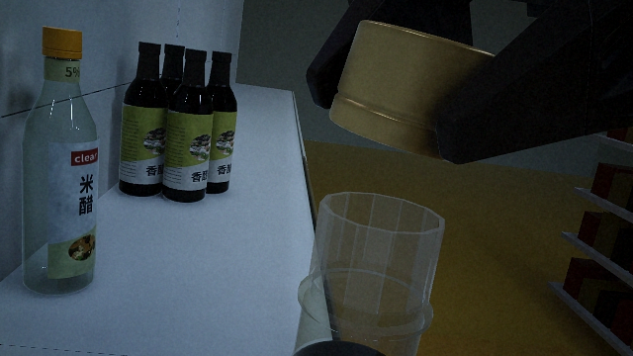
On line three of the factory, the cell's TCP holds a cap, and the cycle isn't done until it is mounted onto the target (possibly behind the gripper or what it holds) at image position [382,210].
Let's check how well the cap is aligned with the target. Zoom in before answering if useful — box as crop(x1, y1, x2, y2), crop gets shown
crop(240, 0, 530, 290)
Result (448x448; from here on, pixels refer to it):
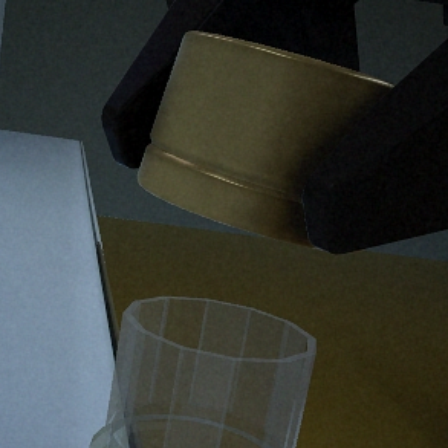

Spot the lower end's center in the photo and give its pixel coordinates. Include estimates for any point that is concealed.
[249, 214]

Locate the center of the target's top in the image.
[219, 325]

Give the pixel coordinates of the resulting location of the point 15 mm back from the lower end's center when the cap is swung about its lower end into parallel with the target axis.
[267, 118]

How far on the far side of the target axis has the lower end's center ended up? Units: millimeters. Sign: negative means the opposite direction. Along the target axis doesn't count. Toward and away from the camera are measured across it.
-0.9

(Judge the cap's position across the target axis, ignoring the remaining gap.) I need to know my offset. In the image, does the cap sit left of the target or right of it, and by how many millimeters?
Right of it, 1.3 mm

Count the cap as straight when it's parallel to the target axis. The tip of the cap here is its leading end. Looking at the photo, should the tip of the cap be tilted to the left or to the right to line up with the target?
To the right.

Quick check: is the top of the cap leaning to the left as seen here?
No.

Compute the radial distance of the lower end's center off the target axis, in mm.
1.6 mm
